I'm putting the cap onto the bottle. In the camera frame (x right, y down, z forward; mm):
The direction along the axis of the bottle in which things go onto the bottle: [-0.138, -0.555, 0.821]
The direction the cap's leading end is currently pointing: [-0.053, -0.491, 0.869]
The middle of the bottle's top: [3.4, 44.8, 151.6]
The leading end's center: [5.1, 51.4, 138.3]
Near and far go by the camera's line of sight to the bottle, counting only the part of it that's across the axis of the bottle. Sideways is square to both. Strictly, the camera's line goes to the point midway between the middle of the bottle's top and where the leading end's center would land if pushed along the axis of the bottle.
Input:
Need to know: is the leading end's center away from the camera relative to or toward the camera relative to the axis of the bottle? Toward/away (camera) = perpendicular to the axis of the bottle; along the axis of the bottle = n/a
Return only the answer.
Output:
Toward

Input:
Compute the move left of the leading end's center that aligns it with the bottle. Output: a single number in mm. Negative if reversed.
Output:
-0.1

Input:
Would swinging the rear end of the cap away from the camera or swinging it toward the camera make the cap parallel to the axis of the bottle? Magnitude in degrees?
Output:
5° away

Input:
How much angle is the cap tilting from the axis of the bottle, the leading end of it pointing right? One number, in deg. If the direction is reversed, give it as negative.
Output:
4
